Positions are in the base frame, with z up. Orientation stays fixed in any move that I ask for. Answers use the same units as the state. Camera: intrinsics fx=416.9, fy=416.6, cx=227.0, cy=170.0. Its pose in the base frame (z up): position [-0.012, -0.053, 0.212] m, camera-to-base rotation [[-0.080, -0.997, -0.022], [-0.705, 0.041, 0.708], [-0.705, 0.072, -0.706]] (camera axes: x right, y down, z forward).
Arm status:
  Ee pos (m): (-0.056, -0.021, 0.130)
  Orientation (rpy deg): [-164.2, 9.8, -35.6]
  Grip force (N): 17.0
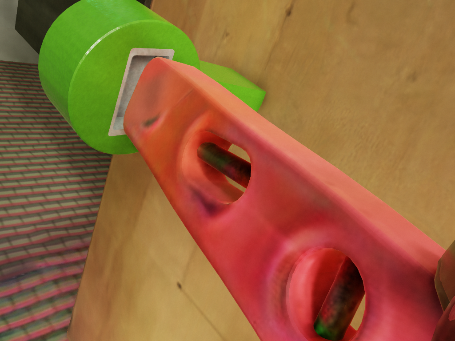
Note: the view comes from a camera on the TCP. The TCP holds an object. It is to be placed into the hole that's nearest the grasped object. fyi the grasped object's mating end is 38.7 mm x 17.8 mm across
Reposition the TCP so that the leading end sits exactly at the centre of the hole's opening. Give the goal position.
(-0.053, -0.003, 0.124)
